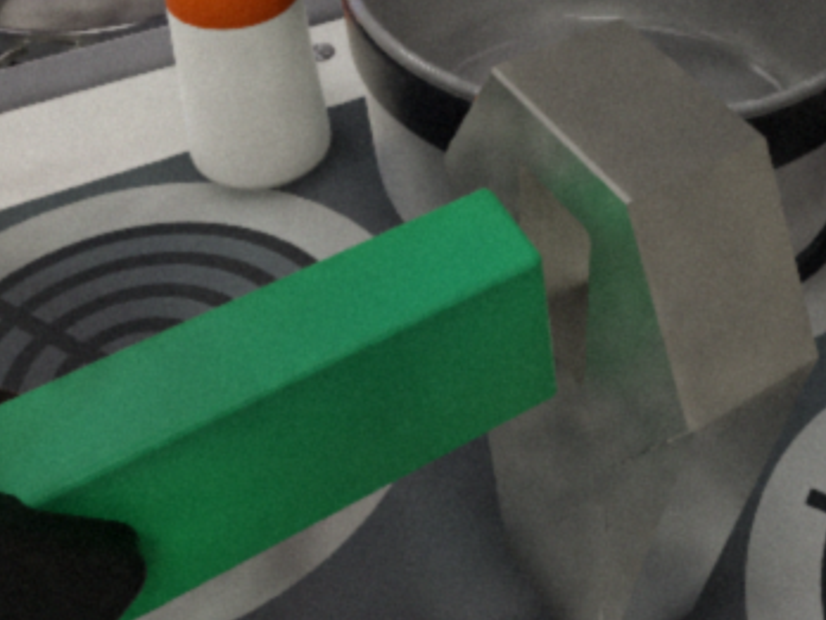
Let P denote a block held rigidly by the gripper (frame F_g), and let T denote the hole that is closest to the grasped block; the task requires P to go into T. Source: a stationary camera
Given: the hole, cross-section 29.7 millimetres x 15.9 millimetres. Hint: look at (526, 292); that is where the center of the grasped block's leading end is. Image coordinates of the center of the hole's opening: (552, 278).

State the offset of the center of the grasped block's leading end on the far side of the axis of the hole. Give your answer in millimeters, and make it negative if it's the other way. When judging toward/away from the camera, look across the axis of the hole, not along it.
-0.1
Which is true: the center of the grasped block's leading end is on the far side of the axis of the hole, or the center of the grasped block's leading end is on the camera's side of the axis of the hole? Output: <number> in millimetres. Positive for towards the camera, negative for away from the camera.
+0.1
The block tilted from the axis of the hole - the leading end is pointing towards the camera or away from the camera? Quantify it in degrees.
7° towards
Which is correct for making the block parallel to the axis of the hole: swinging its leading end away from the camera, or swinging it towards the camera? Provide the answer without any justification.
away
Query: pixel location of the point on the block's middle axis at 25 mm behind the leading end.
(344, 381)
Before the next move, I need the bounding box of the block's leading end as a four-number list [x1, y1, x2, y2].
[488, 180, 561, 397]
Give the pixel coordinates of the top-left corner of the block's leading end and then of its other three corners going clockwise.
(488, 180), (545, 255), (561, 397), (509, 322)
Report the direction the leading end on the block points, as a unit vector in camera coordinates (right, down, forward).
[0.85, -0.37, 0.37]
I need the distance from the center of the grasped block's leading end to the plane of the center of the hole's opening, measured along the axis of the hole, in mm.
4.1
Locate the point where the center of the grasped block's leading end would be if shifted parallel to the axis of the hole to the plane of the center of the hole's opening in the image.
(553, 278)
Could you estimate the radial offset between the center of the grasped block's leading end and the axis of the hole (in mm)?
0.2
